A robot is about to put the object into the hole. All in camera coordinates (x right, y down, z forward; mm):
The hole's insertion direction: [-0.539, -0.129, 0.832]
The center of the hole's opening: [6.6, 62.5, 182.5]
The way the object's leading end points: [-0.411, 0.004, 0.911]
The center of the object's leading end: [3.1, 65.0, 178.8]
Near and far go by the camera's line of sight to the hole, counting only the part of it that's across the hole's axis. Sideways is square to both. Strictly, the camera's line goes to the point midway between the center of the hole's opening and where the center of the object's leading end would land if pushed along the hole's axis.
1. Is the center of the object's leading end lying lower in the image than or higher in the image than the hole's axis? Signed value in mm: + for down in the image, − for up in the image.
+4.8
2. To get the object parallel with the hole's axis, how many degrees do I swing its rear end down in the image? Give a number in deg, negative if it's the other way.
0
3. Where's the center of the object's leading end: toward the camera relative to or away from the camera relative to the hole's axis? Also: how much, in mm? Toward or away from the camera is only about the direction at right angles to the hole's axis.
2.4 mm toward
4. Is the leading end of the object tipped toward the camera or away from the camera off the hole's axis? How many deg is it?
12° away
